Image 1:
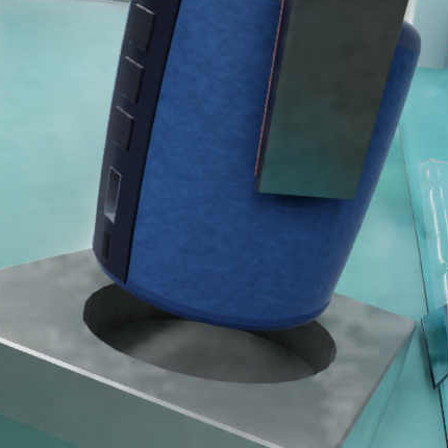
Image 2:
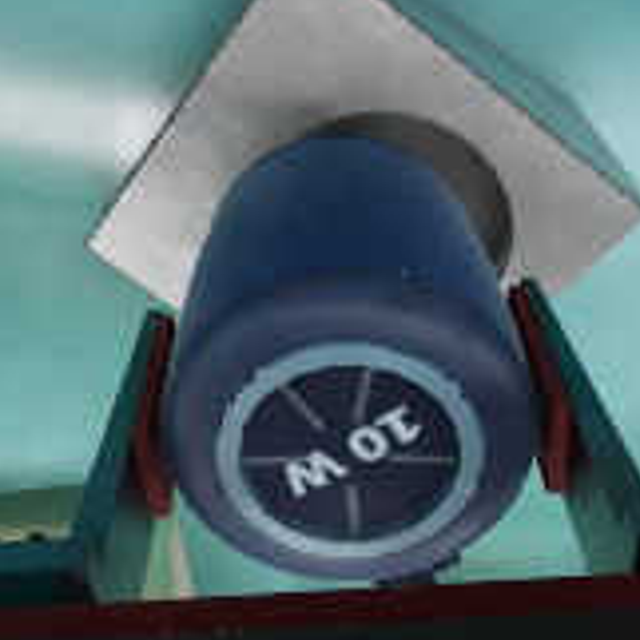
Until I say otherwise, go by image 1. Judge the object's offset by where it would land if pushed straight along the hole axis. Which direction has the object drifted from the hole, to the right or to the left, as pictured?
It has drifted to the left.
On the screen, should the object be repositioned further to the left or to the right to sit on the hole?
It should be repositioned further to the right.
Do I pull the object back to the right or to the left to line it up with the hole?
right
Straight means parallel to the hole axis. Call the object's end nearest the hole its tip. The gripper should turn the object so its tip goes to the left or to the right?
So the tip goes to the right.
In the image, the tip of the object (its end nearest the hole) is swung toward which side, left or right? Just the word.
left
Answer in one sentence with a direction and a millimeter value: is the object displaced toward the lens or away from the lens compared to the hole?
It is displaced 10.8 mm away from the lens.
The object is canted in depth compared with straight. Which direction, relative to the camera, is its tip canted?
Away from the camera
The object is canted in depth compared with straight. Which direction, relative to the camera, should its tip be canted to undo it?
Toward the camera
